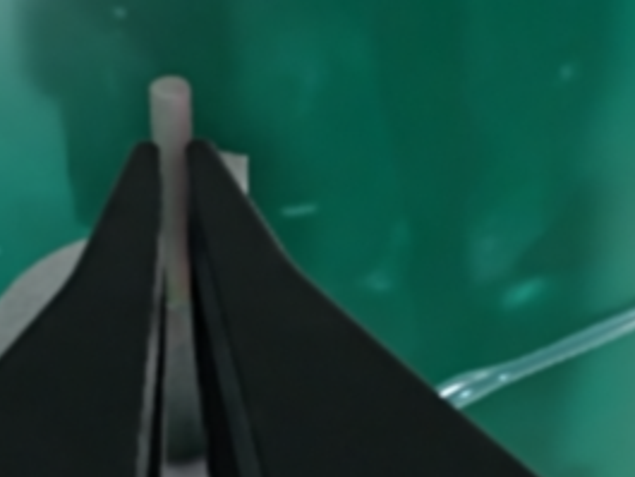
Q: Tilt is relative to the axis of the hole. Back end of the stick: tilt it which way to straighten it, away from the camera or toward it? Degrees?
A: Away from the camera, 5°
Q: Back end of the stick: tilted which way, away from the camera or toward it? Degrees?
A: Toward the camera, 5°
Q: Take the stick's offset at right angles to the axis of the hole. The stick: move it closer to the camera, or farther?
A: Closer
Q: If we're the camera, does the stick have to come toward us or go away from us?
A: toward us
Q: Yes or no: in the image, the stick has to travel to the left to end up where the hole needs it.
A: Yes
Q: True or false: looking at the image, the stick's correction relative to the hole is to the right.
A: False
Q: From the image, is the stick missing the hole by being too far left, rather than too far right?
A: No
